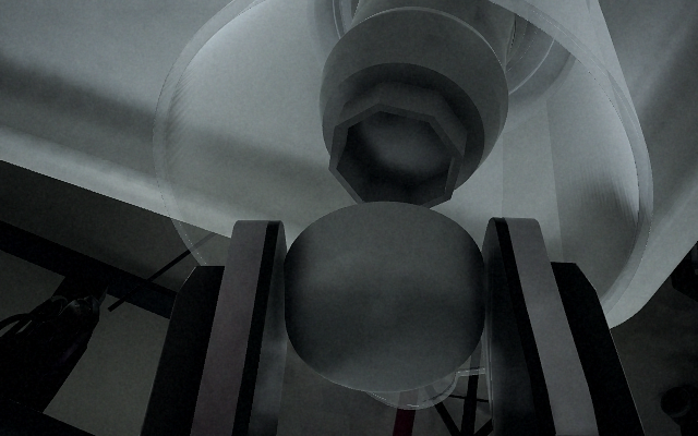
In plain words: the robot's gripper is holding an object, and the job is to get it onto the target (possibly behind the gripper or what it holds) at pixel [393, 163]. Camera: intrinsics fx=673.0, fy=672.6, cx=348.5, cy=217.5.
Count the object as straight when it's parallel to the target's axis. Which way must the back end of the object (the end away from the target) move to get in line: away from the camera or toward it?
Away from the camera

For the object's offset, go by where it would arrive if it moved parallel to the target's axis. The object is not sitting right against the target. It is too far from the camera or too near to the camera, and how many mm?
Too far from the camera, by 3 mm.

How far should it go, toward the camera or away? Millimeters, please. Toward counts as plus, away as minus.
+3 mm

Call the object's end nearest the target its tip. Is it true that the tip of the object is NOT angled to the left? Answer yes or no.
no

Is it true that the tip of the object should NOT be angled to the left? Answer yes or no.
yes

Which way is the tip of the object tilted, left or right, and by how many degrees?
Left, 11 degrees

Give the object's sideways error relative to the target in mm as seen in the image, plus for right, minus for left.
+3 mm
